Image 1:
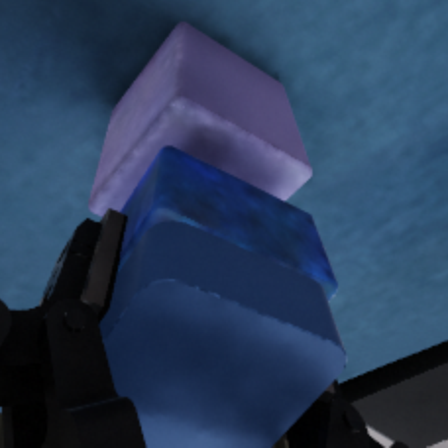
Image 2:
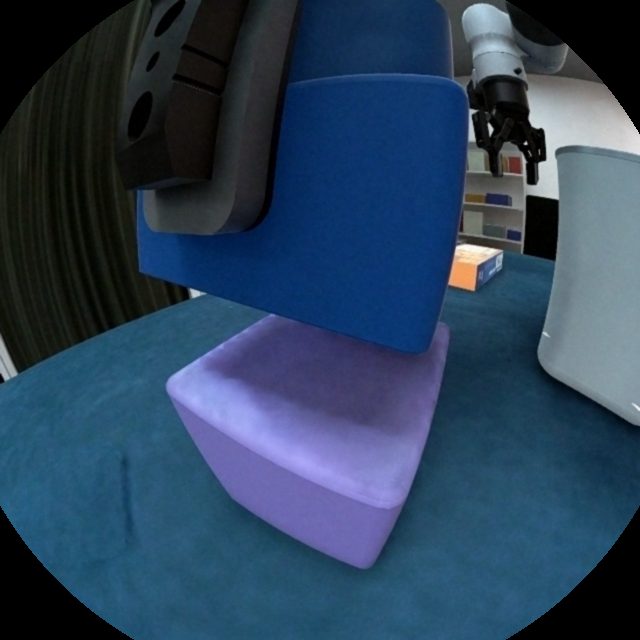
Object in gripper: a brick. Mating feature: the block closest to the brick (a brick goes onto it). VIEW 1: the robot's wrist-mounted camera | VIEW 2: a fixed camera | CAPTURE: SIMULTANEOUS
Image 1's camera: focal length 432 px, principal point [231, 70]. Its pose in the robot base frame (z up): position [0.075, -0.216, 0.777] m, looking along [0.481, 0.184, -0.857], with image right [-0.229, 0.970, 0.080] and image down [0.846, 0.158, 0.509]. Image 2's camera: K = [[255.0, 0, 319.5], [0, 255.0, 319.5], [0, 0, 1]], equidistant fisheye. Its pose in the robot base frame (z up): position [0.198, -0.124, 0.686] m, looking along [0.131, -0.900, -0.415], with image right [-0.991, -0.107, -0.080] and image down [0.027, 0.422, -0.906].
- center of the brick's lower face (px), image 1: [198, 244]
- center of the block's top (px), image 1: [200, 194]
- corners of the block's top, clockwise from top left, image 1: [178, 101], [314, 177], [217, 265], [86, 212]
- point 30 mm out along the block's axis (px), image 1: [201, 258]
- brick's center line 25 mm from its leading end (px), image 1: [198, 301]
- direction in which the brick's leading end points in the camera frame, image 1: [-0.08, -0.35, 0.94]
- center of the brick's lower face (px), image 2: [310, 267]
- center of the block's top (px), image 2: [319, 350]
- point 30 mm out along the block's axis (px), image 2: [309, 246]
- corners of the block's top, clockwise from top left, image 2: [162, 378], [292, 298], [449, 321], [398, 499]
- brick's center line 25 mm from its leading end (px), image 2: [320, 171]
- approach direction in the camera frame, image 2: [0.08, 0.91, 0.42]
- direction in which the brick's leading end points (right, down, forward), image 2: [-0.10, 0.91, 0.40]
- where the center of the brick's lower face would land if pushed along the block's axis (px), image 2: [318, 348]
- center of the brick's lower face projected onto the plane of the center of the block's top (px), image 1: [197, 195]

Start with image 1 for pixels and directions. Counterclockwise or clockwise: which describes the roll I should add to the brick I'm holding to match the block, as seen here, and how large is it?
Clockwise, 4°.

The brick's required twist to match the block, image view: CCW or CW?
CW

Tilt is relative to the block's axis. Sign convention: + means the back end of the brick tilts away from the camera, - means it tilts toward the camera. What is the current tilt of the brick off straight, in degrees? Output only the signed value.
-10

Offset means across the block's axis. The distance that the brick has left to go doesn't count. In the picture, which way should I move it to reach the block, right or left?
right

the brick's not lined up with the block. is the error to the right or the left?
to the left

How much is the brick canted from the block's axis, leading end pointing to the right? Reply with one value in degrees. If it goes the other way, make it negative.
0

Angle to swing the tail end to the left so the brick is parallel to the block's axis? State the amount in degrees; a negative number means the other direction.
0

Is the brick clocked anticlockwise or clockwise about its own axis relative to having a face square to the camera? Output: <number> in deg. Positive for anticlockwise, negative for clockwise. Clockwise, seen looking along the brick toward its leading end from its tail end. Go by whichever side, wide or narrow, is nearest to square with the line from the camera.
-31

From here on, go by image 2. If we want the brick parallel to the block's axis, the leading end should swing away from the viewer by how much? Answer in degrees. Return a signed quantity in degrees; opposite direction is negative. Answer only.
1
